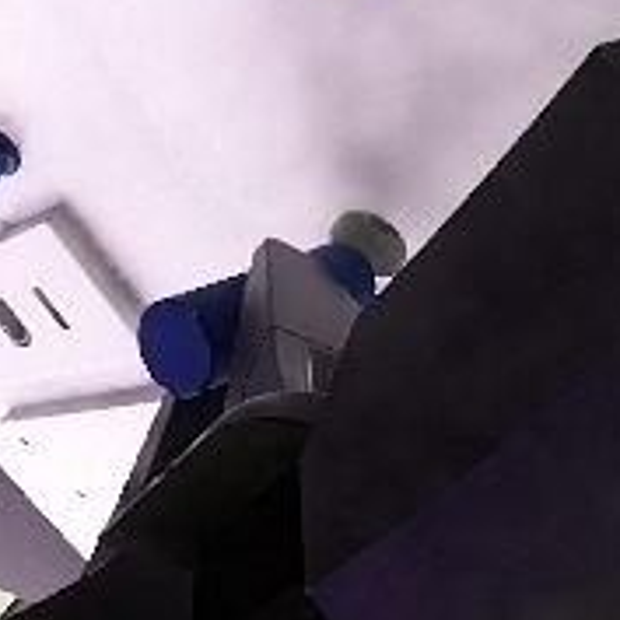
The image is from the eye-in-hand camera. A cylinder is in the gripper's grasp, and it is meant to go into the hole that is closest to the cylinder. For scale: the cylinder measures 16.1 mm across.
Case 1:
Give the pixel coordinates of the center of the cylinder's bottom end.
[341, 281]
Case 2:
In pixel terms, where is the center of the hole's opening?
[367, 244]
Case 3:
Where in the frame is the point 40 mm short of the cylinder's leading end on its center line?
[211, 334]
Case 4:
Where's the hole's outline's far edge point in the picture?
[352, 268]
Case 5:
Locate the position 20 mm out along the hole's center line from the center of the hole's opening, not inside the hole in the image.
[325, 307]
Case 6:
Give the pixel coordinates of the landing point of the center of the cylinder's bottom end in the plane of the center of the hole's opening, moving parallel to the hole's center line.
[367, 243]
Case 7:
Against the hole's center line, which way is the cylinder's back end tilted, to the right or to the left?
left
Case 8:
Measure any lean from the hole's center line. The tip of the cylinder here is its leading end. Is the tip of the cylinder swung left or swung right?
It's swung right.
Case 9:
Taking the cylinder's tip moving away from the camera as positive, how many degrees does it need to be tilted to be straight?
-18°
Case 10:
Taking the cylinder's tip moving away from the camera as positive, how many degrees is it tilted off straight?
18°
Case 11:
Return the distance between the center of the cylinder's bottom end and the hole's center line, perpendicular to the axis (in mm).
0.3 mm
